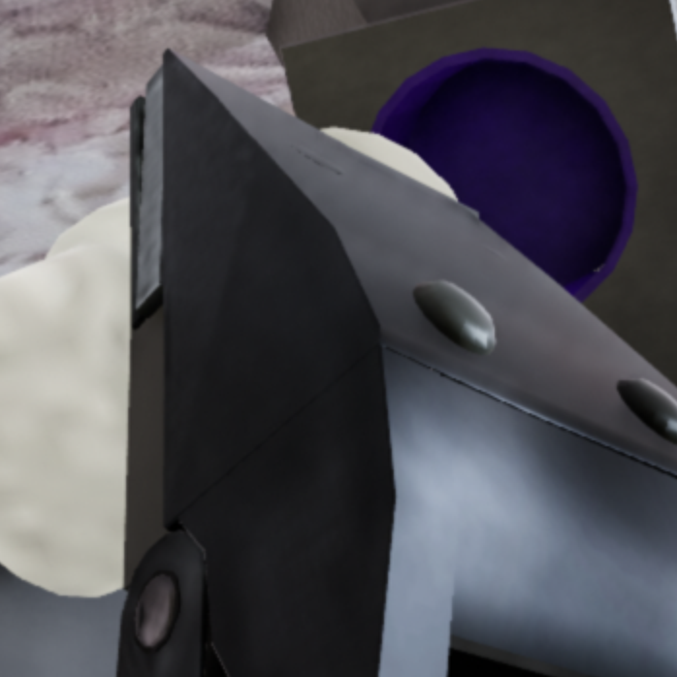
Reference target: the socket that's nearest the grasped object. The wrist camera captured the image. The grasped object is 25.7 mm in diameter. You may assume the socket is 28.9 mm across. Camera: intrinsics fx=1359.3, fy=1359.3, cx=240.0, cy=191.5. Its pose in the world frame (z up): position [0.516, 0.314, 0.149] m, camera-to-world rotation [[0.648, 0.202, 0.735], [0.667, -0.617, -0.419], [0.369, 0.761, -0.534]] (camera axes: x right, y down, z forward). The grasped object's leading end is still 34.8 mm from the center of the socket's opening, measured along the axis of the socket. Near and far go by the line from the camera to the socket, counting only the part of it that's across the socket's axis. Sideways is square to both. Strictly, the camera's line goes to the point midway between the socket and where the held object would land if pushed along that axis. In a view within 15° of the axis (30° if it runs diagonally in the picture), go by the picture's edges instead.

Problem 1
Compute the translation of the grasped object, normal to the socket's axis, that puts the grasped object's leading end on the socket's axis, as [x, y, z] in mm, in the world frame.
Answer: [0.3, 3.5, 0.6]
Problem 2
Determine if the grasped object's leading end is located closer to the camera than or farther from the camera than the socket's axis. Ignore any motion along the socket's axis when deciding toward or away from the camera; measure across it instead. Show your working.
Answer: Leading end at [359, 264], socket at [492, 189]
Gap along the axis ≈ 34.8 mm
Pushed straight in, it lands at [465, 204]
Its miss has a component of 30.7 px farther from the camera
Scale that way ≈ 8.55 px/mm
Offset = 30.7 / 8.55 = 3.6 mm
Answer: Farther
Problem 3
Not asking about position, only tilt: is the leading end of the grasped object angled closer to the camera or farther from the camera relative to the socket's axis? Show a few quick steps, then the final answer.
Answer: Leading end at [359, 264]
30 mm back along its center line: [156, 377]
If it were straight, that would be at [212, 347]
The difference has a component of 67.1 px farther from the camera
At about 11.9 px/mm, that's 67.1 / 11.9 = 5.6 mm
Its back end leans asin(5.6 / 30) = 11° that way, so its leading end points closer to the camera
Answer: Closer
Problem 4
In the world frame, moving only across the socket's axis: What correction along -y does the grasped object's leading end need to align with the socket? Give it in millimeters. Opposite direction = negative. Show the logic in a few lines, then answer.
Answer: Move down in the image ≈ 0.0 mm, along [0.43, -0.17, 0.89]
Move farther from the camera ≈ -3.6 mm, along [-0.07, -0.99, -0.15]
y: 0.0 × -0.17 + -3.6 × -0.99 = 3.6 mm
Answer: -3.6
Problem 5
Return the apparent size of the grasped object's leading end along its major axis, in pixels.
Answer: 285 px
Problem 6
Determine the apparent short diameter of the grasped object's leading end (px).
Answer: 234 px
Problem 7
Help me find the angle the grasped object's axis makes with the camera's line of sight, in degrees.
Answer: 34°
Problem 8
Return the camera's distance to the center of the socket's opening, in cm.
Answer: 15.5 cm
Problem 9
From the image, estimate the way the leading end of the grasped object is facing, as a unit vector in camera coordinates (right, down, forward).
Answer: [0.56, -0.23, 0.79]
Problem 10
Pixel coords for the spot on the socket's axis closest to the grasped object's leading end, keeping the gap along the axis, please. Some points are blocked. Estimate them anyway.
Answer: [391, 246]
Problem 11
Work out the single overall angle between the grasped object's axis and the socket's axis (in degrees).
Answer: 11°
